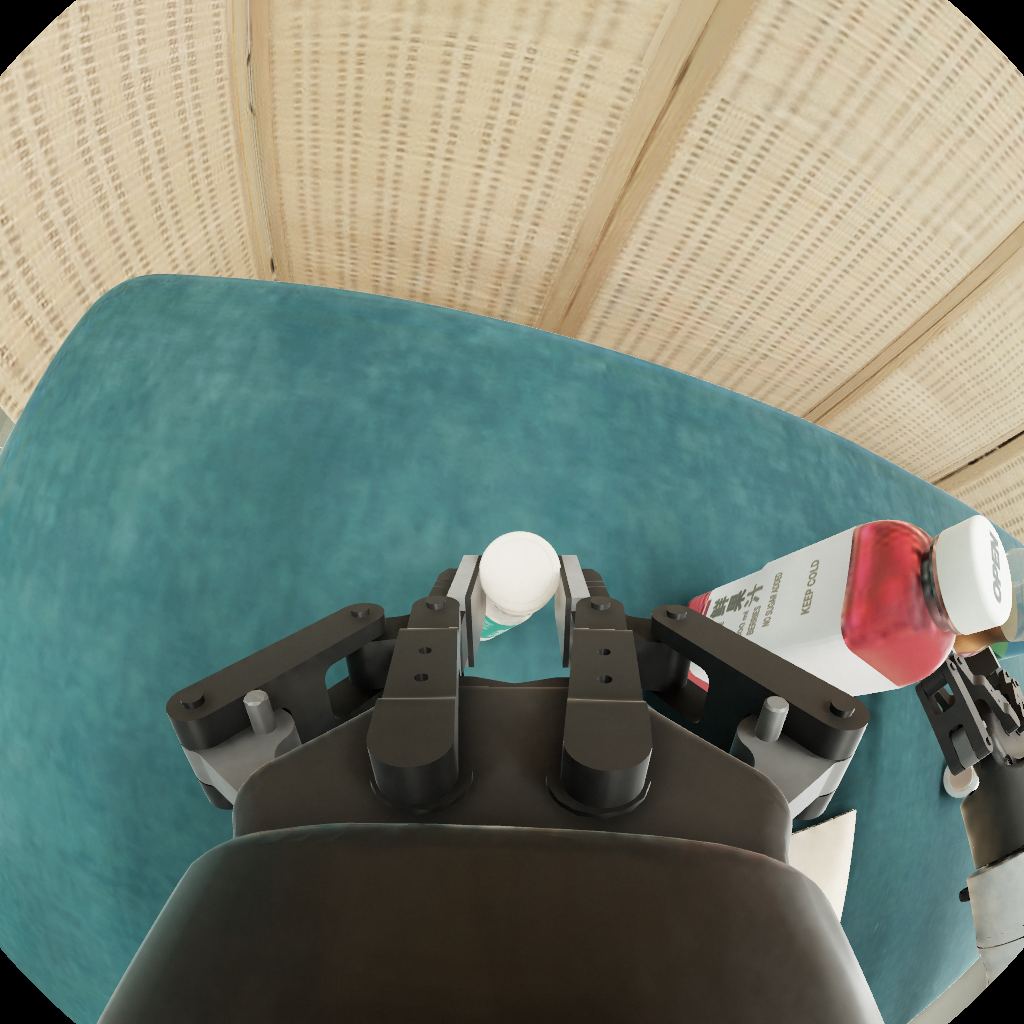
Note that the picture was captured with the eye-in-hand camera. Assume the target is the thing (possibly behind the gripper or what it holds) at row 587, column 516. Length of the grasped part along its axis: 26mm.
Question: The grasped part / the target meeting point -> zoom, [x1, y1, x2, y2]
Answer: [460, 530, 570, 640]
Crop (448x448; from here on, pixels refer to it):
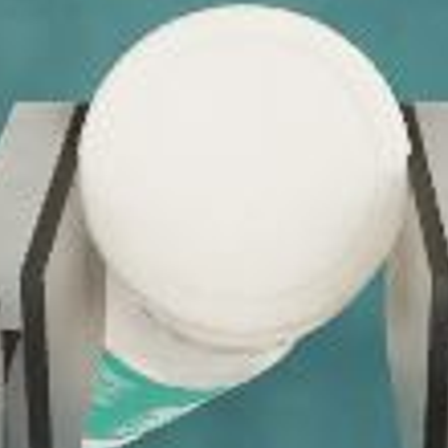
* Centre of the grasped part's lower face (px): [243, 205]
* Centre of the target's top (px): [231, 234]
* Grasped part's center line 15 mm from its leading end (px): [243, 185]
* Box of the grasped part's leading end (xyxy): [101, 66, 385, 348]
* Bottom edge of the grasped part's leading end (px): [244, 348]
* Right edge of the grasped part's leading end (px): [386, 208]
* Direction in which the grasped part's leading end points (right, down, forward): [0.02, 0.26, 0.97]
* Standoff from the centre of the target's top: 3.8 mm
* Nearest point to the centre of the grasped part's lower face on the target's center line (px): [241, 226]
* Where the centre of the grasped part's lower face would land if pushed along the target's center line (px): [233, 215]

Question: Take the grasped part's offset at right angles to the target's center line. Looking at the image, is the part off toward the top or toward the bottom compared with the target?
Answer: It's off toward the top of the image.

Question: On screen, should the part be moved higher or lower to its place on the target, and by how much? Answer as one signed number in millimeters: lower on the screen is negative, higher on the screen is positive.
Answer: -1.8 mm

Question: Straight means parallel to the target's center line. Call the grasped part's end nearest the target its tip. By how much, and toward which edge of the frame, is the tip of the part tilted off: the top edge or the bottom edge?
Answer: 7° toward the top edge

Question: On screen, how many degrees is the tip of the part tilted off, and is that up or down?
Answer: 7°, up

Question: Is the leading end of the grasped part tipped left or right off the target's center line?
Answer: Right

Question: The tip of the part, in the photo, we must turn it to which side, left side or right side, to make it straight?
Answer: left
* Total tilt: 15°
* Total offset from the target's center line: 1.8 mm
